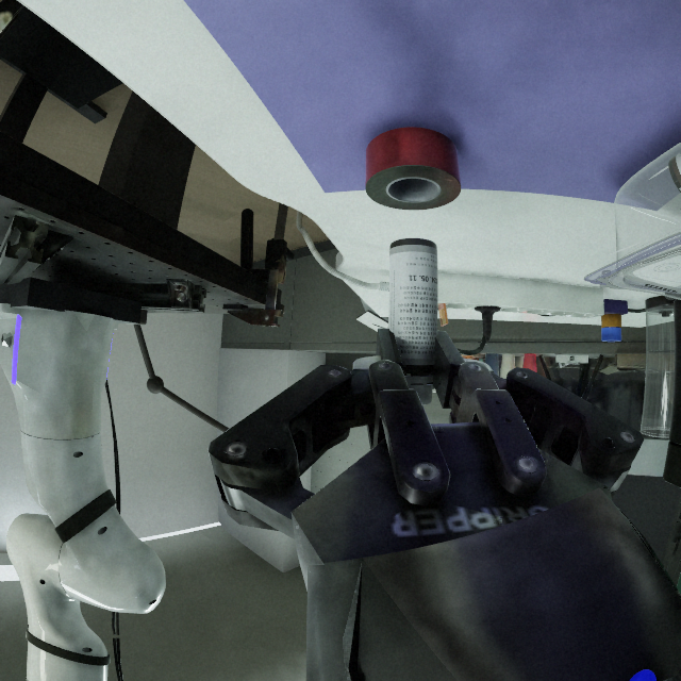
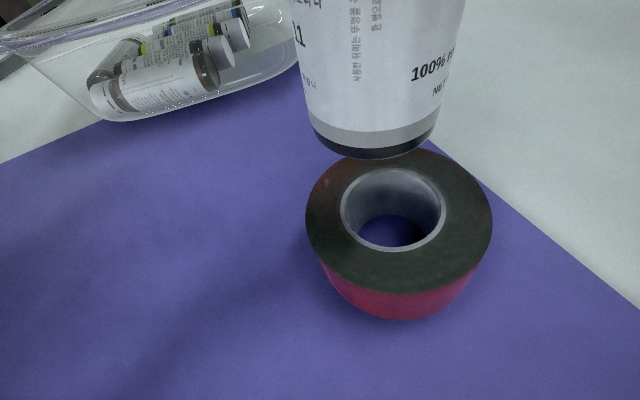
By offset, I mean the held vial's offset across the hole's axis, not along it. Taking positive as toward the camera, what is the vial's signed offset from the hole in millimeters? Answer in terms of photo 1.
+4.8 mm

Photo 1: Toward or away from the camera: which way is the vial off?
Toward the camera

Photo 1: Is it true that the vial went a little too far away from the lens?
No

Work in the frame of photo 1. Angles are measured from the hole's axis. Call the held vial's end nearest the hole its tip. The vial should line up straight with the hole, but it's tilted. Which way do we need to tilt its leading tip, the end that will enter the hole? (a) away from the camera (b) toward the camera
a

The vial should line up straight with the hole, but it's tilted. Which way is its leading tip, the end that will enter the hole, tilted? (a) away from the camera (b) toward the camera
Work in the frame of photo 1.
b
